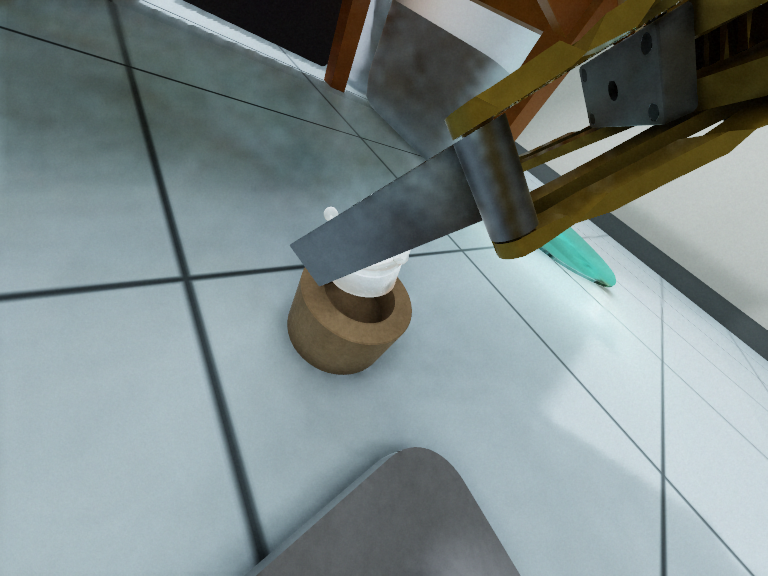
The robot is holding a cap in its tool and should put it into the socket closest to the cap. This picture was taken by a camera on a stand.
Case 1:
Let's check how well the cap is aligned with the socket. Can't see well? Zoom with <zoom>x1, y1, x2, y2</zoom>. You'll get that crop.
<zoom>300, 210, 440, 350</zoom>
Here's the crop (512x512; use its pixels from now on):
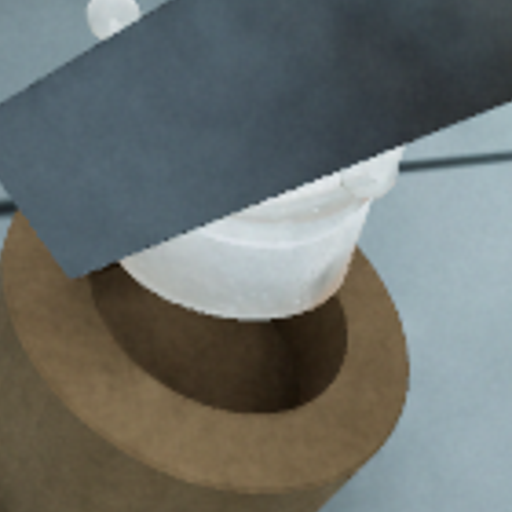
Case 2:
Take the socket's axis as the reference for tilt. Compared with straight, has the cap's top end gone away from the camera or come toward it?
Away
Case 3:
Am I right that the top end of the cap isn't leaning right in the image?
Yes
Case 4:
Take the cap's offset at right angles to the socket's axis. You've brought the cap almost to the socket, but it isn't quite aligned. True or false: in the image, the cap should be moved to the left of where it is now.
False
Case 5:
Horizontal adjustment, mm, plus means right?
4.2 mm
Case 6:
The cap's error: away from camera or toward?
Away from the camera.
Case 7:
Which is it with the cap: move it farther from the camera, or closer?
Move it closer to the camera, 1.9 mm.
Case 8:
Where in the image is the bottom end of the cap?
(229, 237)
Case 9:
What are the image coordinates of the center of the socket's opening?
(225, 294)
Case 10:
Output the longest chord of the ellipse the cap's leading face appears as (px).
246
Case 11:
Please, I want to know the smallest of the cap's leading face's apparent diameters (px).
145
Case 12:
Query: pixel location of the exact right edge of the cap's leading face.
(344, 278)
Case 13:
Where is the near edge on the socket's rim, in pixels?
(170, 389)
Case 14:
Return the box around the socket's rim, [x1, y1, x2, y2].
[89, 194, 346, 414]
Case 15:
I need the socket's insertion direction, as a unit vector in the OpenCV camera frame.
[-0.44, 0.62, 0.65]
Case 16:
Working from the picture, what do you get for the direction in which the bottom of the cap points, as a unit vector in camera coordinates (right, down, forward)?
[-0.23, 0.76, 0.61]
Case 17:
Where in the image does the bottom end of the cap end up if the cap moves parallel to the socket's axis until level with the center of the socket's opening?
(207, 274)
